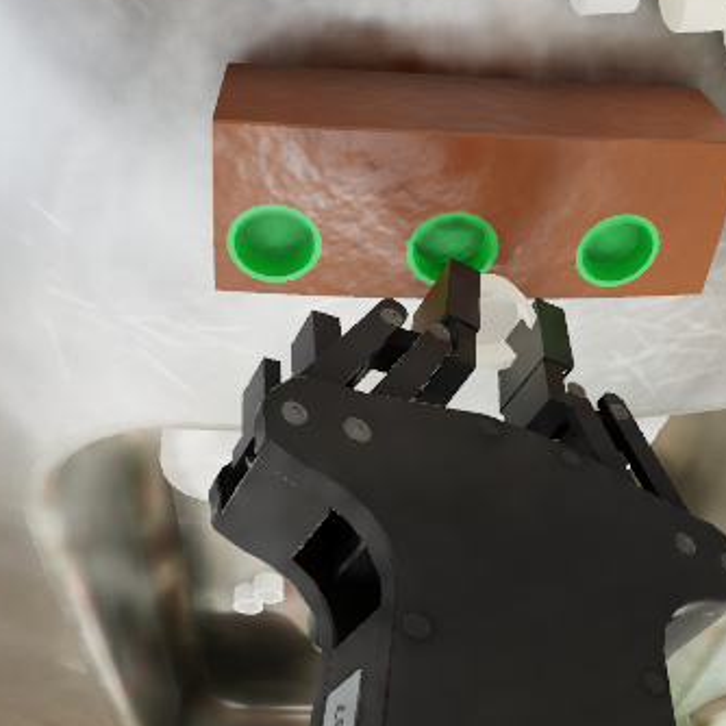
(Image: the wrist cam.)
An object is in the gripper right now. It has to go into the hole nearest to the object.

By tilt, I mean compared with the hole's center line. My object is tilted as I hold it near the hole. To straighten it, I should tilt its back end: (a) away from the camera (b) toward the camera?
a
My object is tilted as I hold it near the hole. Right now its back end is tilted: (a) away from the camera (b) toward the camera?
b
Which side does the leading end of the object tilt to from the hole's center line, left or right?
Left
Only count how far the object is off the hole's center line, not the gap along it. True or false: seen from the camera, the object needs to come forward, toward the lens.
True
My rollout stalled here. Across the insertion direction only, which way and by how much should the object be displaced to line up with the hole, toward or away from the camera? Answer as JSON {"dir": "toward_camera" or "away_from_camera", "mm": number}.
{"dir": "toward_camera", "mm": 6.3}
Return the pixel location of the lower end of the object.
(482, 311)
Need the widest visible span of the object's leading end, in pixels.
81 px
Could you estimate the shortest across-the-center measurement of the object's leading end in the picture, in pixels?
75 px
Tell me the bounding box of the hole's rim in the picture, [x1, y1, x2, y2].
[412, 217, 492, 282]
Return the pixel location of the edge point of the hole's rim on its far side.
(460, 281)
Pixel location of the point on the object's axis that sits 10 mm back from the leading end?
(491, 324)
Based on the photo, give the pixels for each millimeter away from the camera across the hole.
3.3
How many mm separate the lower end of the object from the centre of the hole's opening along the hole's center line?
17.4 mm
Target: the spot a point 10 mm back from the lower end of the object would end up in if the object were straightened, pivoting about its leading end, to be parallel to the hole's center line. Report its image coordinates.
(490, 339)
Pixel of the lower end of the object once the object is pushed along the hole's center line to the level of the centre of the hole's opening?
(470, 267)
